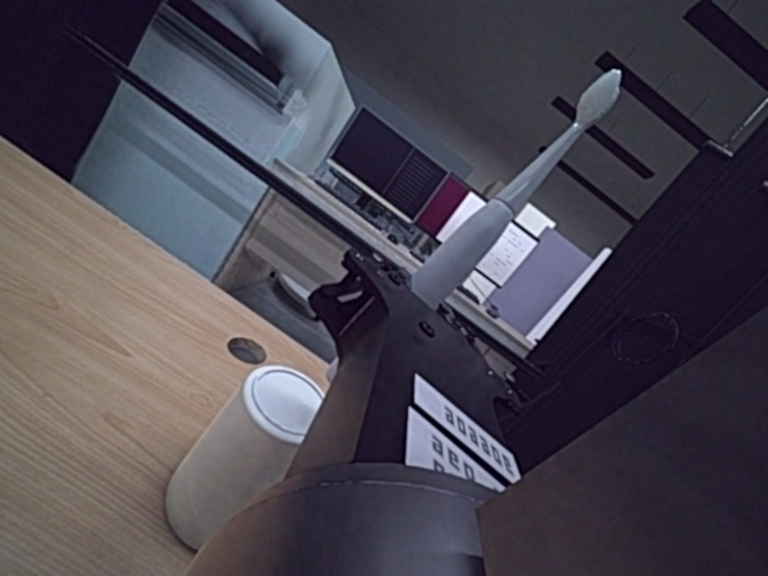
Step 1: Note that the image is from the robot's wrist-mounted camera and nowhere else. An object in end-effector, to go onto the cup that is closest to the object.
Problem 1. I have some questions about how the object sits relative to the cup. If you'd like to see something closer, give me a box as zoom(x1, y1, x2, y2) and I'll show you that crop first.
zoom(210, 350, 430, 570)
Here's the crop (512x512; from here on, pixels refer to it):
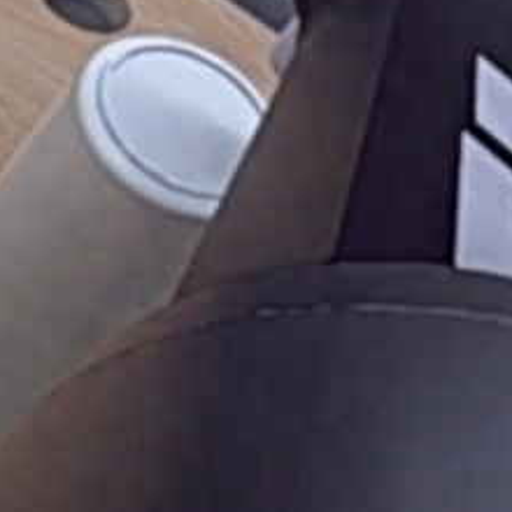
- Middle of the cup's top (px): (190, 115)
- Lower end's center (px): (302, 76)
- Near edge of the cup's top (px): (131, 184)
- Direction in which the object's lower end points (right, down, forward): [-0.66, 0.73, 0.16]
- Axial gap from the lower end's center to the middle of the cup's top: 31.8 mm
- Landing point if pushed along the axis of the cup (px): (239, 158)
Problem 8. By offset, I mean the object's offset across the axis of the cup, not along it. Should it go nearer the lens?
No
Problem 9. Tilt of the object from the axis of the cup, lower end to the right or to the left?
Left
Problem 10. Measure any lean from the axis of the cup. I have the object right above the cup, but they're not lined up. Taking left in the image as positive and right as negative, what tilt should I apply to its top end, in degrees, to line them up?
5.2°
